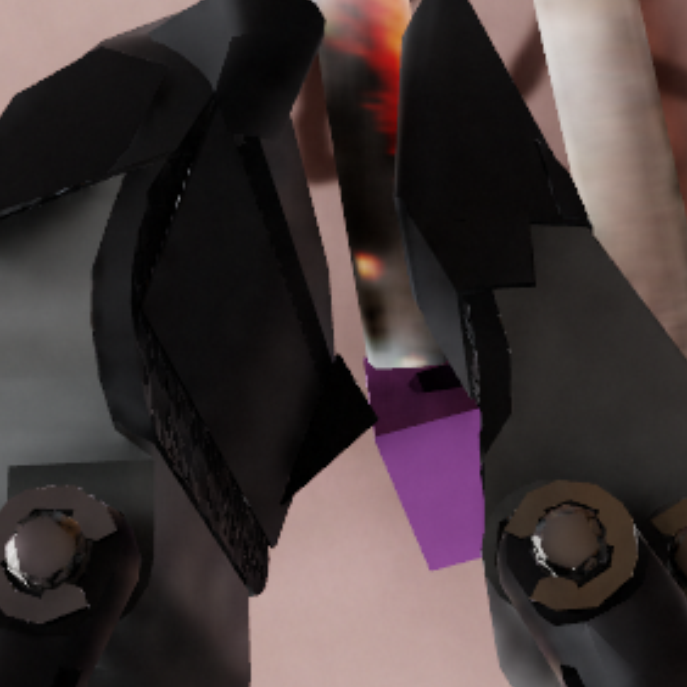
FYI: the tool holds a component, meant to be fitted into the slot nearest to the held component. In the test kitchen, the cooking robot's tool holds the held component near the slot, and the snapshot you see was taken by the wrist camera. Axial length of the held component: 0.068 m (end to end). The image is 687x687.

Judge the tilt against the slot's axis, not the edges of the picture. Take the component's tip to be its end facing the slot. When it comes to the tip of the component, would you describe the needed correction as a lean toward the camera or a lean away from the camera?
Away
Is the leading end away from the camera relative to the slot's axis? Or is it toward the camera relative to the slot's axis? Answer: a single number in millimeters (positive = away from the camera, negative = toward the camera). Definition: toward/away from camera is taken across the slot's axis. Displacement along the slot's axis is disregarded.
+2
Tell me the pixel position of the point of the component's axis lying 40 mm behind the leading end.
(369,27)
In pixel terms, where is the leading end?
(410,362)
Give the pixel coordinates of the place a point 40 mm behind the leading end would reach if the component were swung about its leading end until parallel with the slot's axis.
(294,60)
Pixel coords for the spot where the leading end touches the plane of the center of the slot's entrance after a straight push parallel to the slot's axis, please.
(414,373)
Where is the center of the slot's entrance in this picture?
(454,374)
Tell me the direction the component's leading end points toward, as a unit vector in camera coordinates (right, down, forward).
[0.08, 0.80, 0.60]
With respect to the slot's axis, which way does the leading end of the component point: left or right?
left
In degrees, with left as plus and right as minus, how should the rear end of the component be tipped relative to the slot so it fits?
+10.4°
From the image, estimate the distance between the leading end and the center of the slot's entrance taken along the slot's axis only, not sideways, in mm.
2 mm
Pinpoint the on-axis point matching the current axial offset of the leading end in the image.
(450,363)
